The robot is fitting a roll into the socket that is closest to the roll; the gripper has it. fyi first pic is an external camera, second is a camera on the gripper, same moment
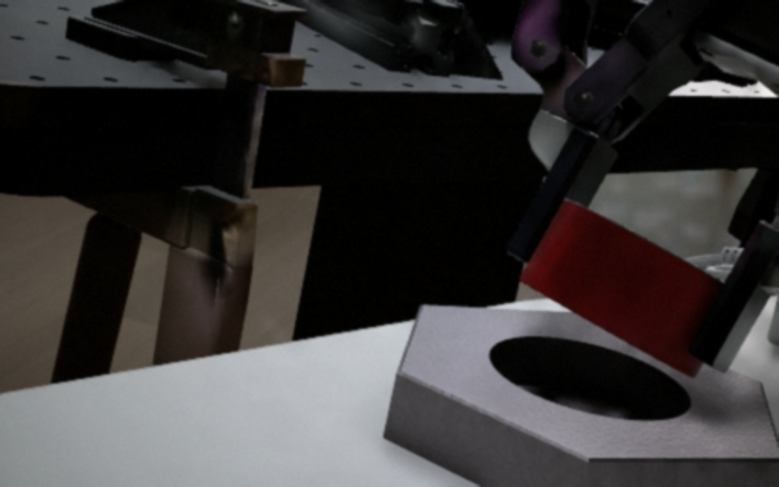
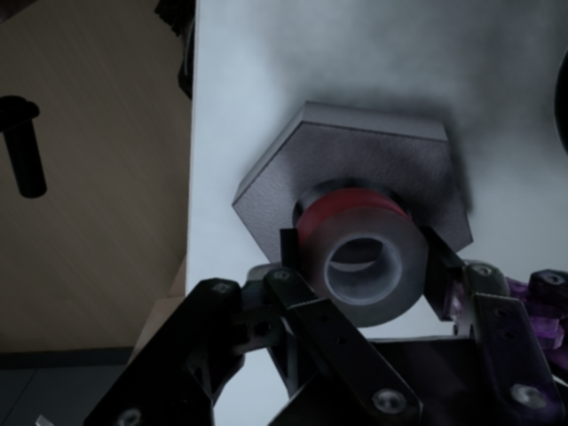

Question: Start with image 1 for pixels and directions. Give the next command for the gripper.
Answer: Swing the roll's back end 15° left and 17° to the near side, pivoting on its leading end. Shift the roll 1 mm left. Then slide it straight in.
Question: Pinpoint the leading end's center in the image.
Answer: [605, 329]
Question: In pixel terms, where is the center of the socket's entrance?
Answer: [590, 376]
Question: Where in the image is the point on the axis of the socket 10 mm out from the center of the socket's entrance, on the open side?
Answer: [598, 341]
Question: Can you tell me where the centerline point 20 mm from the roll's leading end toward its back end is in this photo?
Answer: [643, 262]
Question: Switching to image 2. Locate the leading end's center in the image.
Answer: [352, 243]
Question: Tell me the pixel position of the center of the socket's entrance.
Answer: [350, 224]
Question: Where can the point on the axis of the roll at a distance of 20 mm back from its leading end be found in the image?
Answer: [361, 264]
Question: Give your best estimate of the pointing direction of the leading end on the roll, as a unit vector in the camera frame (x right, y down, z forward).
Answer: [-0.02, -0.34, 0.94]
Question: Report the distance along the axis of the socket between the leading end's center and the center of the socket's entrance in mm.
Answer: 13 mm
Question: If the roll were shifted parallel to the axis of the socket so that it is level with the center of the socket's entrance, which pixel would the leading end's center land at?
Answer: [352, 223]
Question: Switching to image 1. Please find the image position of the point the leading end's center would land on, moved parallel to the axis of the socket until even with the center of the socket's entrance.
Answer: [593, 376]
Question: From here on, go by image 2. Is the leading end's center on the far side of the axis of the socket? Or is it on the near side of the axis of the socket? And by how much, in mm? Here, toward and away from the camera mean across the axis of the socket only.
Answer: near side, 1 mm
